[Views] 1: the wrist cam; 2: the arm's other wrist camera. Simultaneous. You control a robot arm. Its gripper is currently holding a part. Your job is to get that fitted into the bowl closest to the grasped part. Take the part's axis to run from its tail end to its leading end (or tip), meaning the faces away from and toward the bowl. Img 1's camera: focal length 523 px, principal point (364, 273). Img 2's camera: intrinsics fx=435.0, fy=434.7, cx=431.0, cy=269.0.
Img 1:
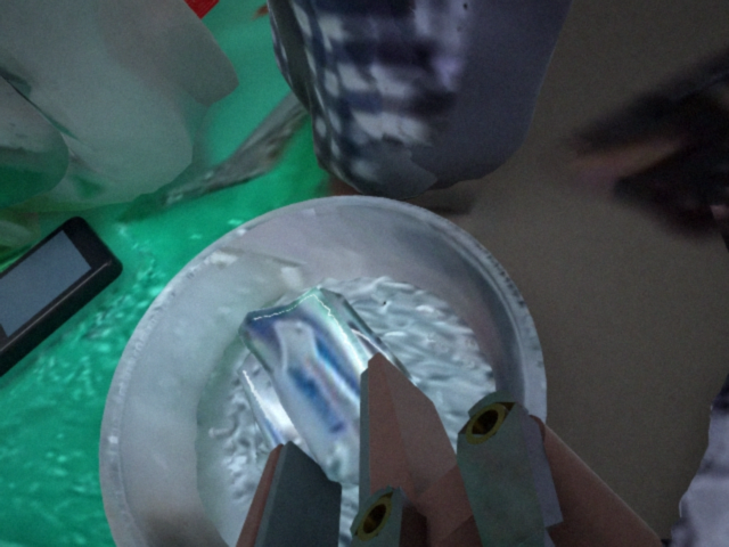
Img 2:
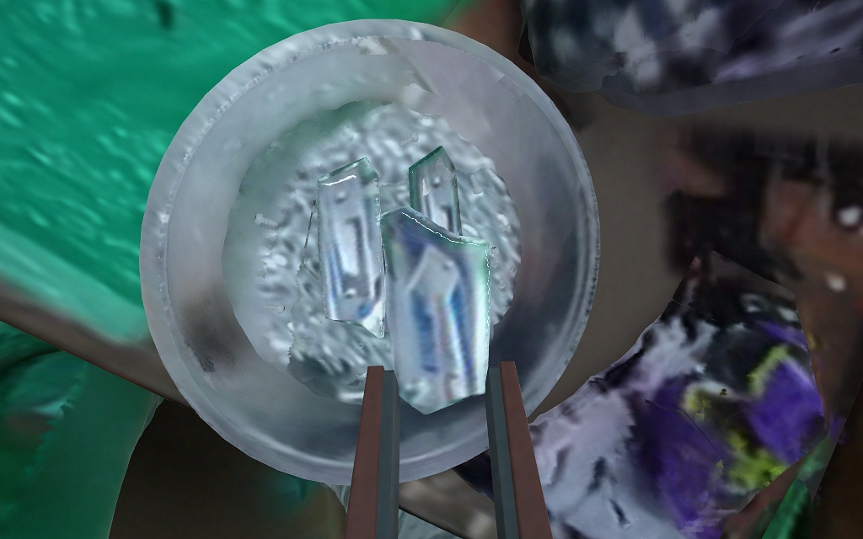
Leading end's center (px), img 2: (437, 328)

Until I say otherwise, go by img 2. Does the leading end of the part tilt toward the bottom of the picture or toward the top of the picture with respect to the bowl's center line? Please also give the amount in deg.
1° up

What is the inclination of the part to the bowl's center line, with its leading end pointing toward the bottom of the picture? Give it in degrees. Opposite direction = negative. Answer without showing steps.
-1
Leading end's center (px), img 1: (330, 390)
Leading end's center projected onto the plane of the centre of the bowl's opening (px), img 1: (343, 404)
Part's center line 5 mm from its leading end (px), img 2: (438, 334)

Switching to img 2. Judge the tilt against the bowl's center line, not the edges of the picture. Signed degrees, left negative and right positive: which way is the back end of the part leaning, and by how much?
-17°

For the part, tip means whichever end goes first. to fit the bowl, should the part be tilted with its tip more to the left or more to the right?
left

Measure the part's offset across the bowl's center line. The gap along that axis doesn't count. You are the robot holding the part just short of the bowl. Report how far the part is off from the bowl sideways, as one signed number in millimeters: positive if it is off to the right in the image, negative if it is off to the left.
+5.9 mm
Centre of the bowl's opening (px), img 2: (406, 271)
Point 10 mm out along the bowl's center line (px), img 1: (295, 363)
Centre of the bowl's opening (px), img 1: (306, 375)
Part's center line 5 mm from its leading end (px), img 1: (320, 387)
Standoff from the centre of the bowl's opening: 13.1 mm
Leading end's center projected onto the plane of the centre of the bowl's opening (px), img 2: (424, 317)
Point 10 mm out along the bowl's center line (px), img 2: (415, 277)
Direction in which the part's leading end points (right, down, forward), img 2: [-0.01, -0.20, 0.98]

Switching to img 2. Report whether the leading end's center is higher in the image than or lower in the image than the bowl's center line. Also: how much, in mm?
15.2 mm lower

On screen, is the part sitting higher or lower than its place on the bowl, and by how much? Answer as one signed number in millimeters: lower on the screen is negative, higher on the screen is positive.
-15.2 mm
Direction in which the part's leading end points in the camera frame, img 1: [0.47, 0.33, 0.82]

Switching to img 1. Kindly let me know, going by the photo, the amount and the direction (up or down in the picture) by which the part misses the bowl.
Down, 10.5 mm

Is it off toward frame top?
No
